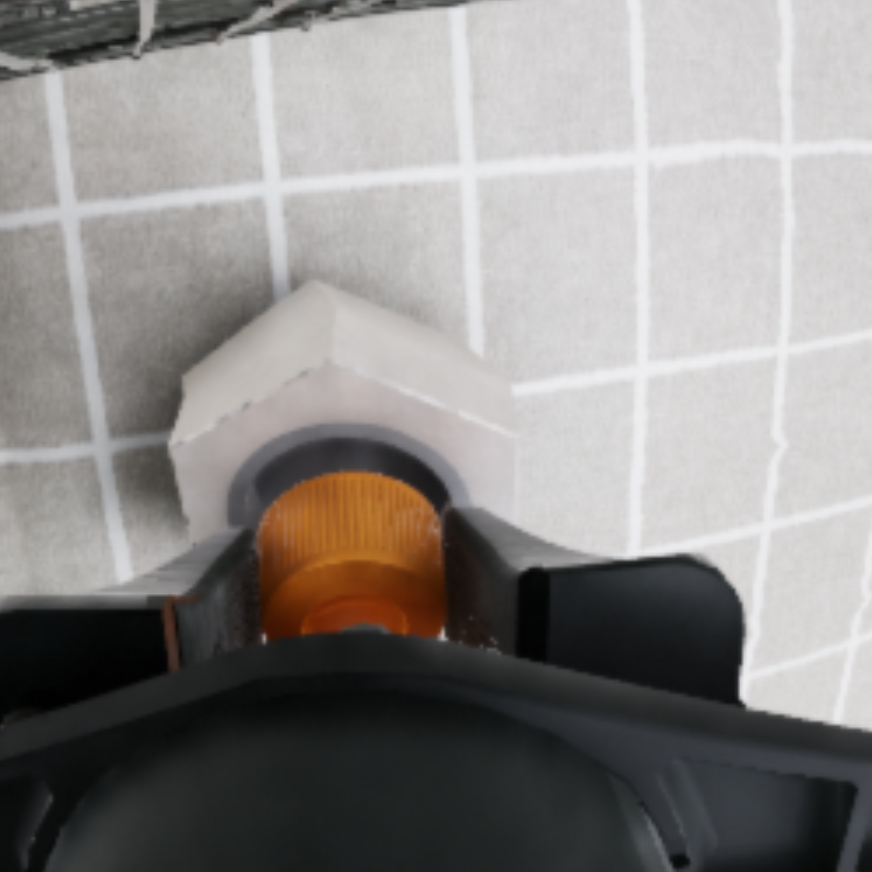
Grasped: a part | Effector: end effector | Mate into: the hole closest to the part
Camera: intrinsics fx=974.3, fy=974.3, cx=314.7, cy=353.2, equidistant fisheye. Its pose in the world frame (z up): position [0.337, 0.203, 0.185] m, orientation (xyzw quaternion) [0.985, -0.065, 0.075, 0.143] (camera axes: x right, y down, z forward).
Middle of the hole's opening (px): (348, 520)
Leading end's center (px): (349, 541)
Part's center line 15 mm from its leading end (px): (353, 604)
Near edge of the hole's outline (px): (355, 437)
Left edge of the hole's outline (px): (244, 511)
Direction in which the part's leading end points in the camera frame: [-0.02, -0.53, 0.85]
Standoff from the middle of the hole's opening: 7.2 mm
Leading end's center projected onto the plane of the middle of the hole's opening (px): (351, 513)
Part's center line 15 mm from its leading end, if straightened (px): (344, 605)
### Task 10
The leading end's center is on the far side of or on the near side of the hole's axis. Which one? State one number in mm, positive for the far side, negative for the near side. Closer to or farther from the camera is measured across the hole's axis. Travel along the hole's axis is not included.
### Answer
-1.8
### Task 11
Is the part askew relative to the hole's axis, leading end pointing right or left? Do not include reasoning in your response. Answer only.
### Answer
Left
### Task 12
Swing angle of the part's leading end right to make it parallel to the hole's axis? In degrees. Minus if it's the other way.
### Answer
6
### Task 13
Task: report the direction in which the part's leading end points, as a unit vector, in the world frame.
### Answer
[0.17, 0.26, -0.95]
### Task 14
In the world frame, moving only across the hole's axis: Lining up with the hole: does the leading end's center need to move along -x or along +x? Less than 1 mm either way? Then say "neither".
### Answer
neither
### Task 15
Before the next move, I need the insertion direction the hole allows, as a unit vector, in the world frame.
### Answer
[0.27, 0.27, -0.93]
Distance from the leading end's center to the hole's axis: 1.8 mm
